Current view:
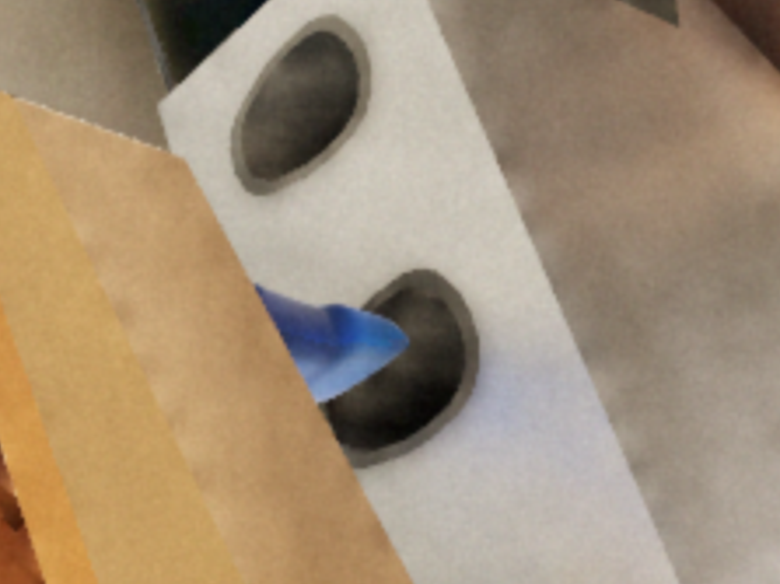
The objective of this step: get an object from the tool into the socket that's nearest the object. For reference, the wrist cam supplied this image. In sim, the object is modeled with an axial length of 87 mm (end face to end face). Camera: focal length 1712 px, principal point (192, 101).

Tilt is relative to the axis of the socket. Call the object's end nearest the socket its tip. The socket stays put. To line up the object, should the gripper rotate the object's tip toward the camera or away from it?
Rotate the tip 12° toward the camera.
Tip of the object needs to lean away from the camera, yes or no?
No
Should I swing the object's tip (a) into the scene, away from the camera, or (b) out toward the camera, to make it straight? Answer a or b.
b
